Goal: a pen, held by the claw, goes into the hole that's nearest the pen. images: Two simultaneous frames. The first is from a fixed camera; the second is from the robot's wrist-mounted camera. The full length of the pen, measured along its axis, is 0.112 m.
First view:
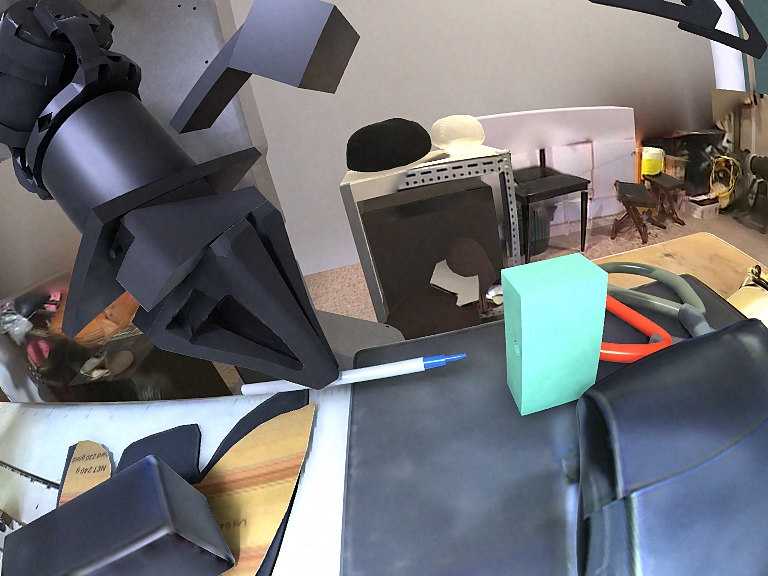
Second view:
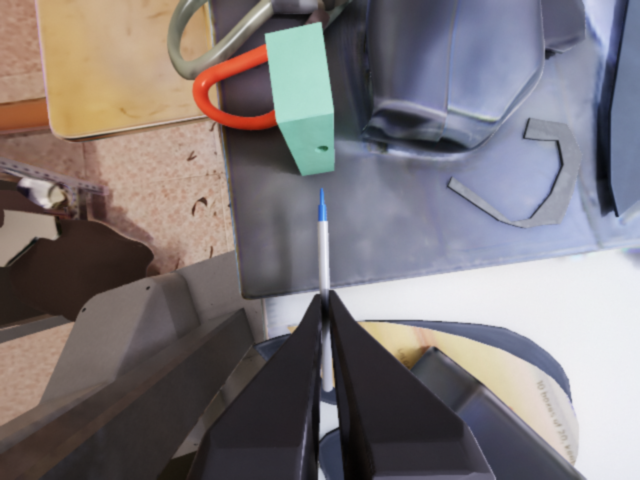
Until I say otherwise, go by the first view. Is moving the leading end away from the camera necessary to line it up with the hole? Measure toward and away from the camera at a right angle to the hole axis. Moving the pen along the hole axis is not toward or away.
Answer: no
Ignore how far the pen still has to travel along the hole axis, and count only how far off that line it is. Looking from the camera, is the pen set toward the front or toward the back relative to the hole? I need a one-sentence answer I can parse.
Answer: It is set toward the back.
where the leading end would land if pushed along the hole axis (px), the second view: (316, 149)
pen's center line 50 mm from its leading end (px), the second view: (324, 279)
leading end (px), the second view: (321, 188)
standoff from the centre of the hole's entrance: 21.5 mm
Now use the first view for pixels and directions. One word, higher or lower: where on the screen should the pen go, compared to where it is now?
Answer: lower
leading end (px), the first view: (466, 355)
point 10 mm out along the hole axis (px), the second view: (324, 167)
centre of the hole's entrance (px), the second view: (321, 149)
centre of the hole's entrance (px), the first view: (516, 348)
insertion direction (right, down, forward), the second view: [-0.14, -0.99, 0.04]
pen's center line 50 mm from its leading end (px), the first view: (353, 375)
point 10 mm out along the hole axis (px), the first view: (494, 353)
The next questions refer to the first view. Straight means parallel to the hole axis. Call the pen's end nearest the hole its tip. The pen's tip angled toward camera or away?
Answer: toward
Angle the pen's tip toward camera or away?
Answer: away
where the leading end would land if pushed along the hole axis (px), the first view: (514, 343)
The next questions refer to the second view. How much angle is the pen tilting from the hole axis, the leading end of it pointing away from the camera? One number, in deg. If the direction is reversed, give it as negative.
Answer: -4
